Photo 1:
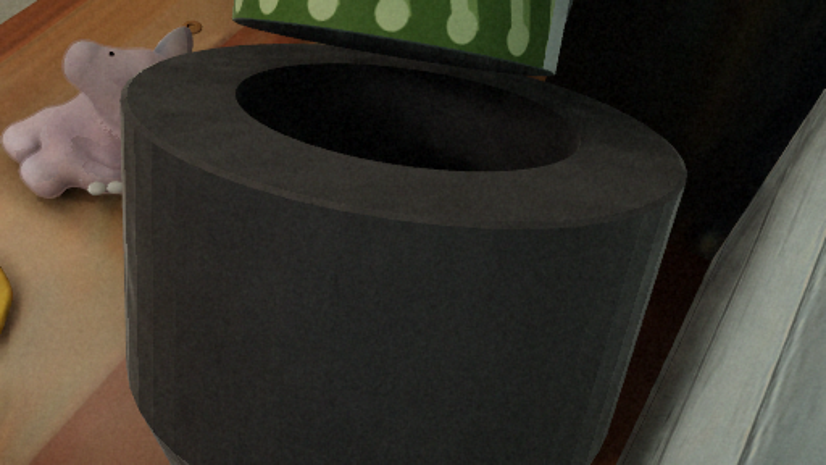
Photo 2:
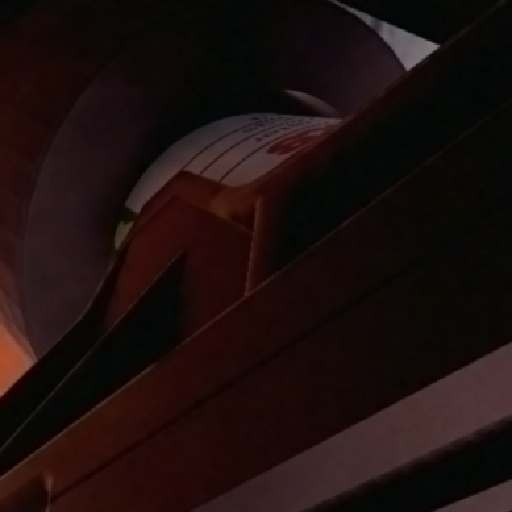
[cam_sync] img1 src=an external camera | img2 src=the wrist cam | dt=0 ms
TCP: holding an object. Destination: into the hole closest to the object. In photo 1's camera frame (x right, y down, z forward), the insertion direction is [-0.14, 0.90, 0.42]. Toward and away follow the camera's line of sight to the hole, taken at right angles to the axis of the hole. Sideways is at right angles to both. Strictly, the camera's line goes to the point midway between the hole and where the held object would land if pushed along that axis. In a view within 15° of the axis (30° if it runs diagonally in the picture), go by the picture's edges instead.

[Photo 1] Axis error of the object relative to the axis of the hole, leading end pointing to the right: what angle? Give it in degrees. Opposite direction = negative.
-1.3
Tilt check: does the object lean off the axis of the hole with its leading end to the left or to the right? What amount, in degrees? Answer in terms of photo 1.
1.3° left
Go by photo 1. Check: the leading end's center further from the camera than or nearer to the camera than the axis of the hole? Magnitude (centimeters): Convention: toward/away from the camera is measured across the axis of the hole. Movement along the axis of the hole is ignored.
0.5 cm further
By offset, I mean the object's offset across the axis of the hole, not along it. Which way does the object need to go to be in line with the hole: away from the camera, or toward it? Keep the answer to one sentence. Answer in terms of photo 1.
It needs to go toward the camera.
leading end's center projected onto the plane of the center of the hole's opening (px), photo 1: (388,98)
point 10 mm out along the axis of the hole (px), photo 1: (417,59)
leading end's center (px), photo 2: (262,267)
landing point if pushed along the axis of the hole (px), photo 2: (238,253)
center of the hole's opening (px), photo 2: (263,242)
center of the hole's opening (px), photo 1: (410,107)
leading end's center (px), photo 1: (394,50)
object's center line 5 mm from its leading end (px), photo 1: (398,25)
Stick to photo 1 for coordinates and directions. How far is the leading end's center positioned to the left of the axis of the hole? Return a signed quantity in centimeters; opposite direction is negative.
0.5
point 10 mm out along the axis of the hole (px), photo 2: (288,255)
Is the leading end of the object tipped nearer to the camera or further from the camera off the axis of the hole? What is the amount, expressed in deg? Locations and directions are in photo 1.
14.3° nearer
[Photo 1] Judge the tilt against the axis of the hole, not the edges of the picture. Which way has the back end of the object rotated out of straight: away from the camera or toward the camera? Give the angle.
Away from the camera, 14.3°
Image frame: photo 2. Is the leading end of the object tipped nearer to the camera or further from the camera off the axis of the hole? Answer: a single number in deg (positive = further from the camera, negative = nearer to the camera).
14.3
